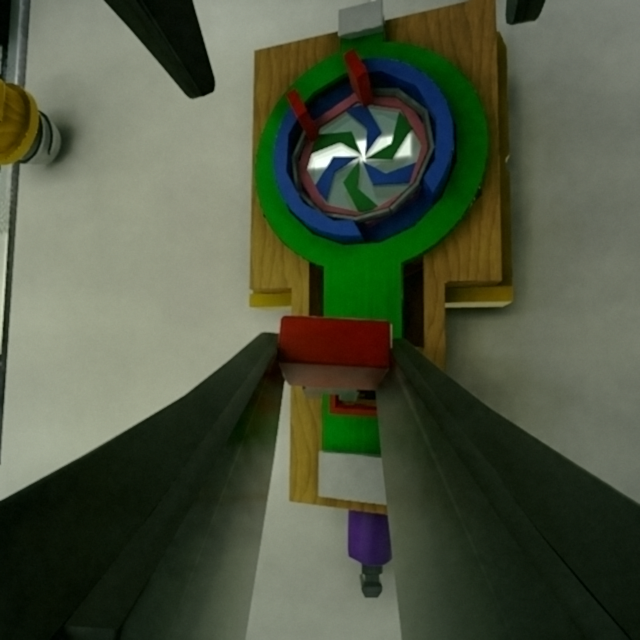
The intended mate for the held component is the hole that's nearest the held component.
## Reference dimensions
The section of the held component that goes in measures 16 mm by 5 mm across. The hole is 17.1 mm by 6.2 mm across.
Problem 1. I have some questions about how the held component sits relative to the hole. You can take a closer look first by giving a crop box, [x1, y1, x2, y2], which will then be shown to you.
[210, 290, 440, 520]
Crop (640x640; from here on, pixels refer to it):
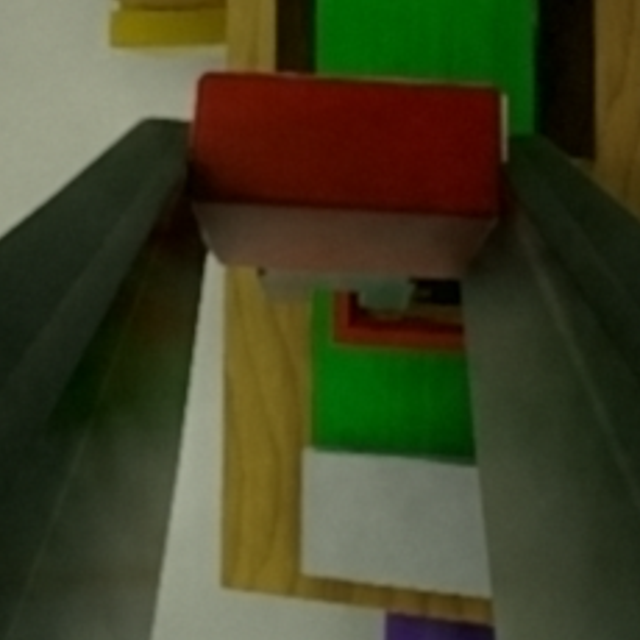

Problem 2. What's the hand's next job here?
Swing the held component's tail end 15° left and 19° toward the bottom of the picture, pivoting on its leading end. Shift the held component 7.9 mm right and 2.6 mm toward the bottom of the picture. Then guide it straight in.
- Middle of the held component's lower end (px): [335, 290]
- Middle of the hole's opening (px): [421, 301]
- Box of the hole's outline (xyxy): [352, 271, 493, 332]
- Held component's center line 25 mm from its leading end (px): [339, 236]
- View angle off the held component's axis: 11°
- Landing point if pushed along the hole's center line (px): [359, 277]
